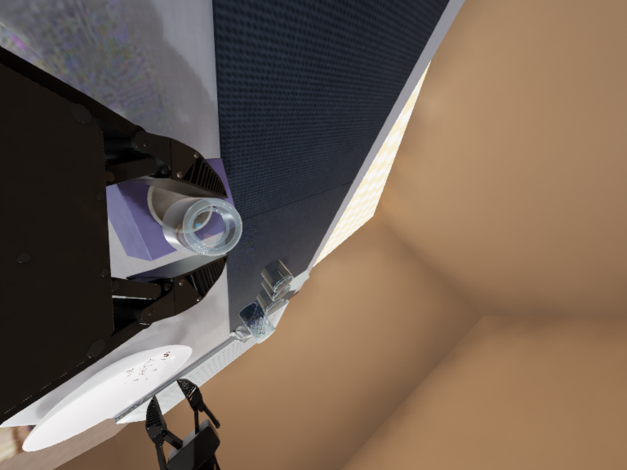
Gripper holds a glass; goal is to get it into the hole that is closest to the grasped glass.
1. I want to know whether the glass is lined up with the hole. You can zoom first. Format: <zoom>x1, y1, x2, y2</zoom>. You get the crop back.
<zoom>110, 160, 270, 320</zoom>
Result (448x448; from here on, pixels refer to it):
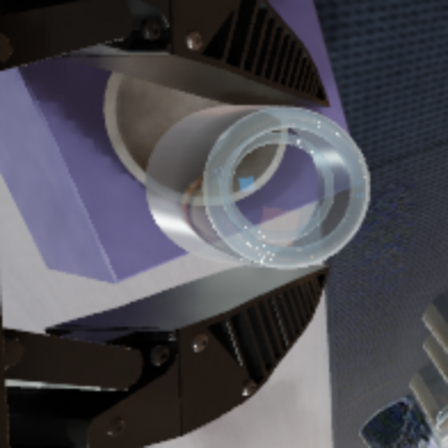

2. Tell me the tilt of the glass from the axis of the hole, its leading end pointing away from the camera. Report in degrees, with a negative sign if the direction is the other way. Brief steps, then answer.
If it were straight, the glass would be seen about 30° from end-on
It's seen about 18° from end-on
Its rear end leans 30 - 18 = 12° nearer to the camera, so its leading end points further from the camera
Final answer: 12

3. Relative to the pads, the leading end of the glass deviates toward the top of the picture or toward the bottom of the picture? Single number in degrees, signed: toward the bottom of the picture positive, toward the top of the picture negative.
0

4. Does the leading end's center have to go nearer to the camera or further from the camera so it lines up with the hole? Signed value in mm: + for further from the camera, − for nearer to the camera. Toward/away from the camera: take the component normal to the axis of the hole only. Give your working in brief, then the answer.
Leading end at x=240, y=185, hole at x=208, y=119
Gap along the axis ≈ 13.9 mm
Pushed straight in, it lands at x=216, y=184
Its miss has a component of 3.0 px further from the camera
Scale that way ≈ 3.15 px/mm
Offset = 3.0 / 3.15 = 1.0 mm
Final answer: -1.0

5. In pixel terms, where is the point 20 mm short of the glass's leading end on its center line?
x=264, y=186

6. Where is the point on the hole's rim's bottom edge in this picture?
x=214, y=197

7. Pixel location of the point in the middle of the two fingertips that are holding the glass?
x=294, y=186

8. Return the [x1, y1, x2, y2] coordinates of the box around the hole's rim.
[116, 38, 280, 197]

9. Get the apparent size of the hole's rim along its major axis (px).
172

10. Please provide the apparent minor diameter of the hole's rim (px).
152

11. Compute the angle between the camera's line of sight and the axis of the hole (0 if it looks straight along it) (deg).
28

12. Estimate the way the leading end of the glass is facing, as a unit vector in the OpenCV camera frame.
[-0.74, -0.05, 0.67]

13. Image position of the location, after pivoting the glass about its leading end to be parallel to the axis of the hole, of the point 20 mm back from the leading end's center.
x=279, y=186
